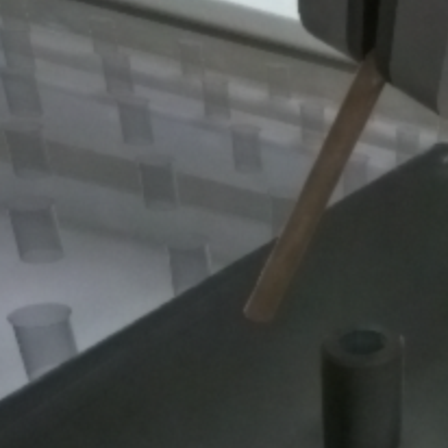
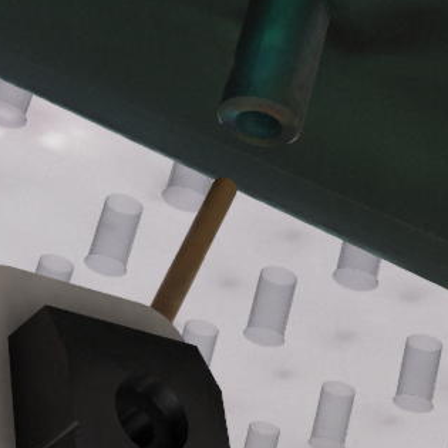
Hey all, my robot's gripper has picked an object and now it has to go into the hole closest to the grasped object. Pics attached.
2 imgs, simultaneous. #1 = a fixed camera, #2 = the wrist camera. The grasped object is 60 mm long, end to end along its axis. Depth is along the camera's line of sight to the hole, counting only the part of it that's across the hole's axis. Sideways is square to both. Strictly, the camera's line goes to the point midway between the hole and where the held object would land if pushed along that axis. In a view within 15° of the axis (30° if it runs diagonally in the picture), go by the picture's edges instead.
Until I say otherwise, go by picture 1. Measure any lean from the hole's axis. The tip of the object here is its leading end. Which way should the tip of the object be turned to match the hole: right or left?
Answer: Right

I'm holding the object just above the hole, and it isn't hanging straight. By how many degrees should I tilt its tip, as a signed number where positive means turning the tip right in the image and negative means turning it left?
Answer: 22°

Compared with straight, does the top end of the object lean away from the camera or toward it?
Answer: away

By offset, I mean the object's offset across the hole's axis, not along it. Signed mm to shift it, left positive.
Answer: -9.3 mm

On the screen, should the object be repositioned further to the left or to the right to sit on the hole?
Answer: It should be repositioned further to the right.
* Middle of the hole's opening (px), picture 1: (363, 341)
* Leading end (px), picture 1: (257, 316)
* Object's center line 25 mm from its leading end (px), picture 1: (360, 101)
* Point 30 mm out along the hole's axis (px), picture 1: (361, 57)
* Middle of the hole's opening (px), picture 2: (258, 124)
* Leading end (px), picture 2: (225, 186)
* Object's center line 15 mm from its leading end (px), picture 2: (178, 280)
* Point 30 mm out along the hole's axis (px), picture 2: (179, 419)
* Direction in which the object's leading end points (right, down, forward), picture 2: [0.27, -0.54, 0.79]
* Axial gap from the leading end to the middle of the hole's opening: 1.6 mm
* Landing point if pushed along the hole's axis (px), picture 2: (229, 172)
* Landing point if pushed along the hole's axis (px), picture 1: (258, 329)
